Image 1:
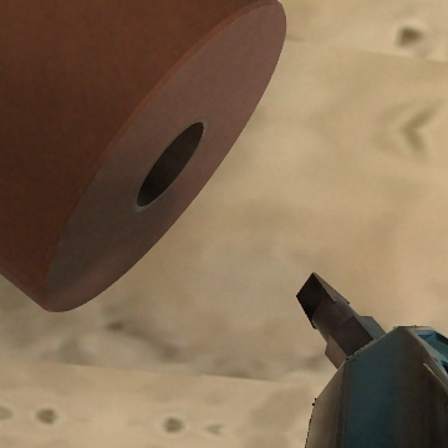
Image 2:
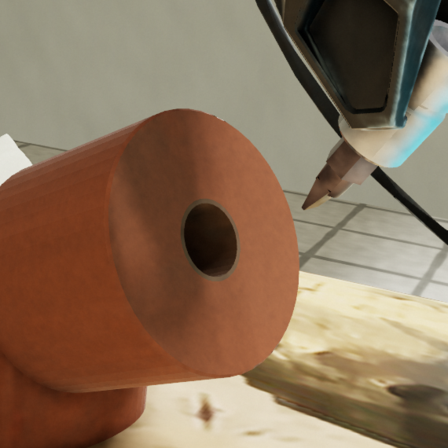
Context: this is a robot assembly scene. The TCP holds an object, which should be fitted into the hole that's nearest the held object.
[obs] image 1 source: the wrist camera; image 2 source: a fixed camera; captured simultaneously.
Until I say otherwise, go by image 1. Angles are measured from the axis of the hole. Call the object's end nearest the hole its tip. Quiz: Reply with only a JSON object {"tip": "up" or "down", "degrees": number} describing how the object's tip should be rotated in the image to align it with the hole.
{"tip": "down", "degrees": 10}

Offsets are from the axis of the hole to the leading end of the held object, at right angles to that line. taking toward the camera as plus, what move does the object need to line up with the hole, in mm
-0.7 mm

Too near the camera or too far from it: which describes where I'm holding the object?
Too near the camera.

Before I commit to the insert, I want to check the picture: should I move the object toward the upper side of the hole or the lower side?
Move it toward the upper side in the picture.

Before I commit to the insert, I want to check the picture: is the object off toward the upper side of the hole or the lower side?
It's off toward the lower side in the picture.

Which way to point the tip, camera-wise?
Toward the camera.

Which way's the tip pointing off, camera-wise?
Away from the camera.

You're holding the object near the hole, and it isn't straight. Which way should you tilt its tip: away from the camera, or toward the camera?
toward
